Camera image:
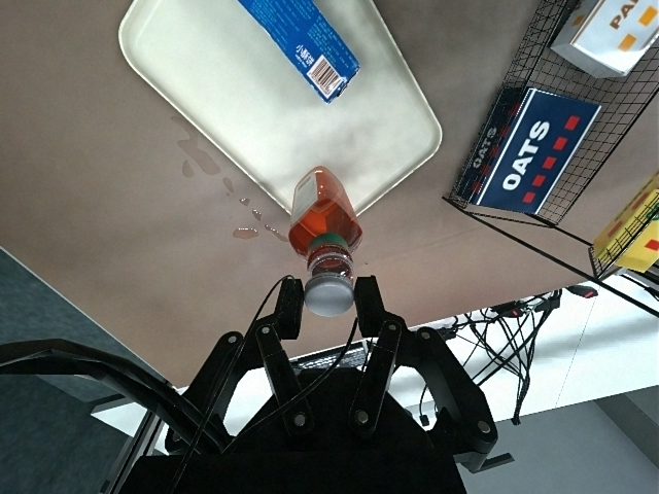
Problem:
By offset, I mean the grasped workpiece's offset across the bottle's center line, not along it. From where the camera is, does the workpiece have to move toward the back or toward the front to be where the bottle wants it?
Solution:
front
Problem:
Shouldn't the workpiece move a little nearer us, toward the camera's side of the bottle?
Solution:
Yes
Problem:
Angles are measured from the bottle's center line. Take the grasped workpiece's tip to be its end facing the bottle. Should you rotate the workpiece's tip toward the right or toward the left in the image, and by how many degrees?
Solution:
Toward the left, 4°
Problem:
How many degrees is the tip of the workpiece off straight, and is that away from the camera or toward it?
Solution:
3°, toward the camera
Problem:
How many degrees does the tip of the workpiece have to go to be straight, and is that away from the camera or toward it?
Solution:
3°, away from the camera
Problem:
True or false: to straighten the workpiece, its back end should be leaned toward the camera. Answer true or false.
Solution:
true
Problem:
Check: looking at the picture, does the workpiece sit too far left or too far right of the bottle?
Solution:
Too far left
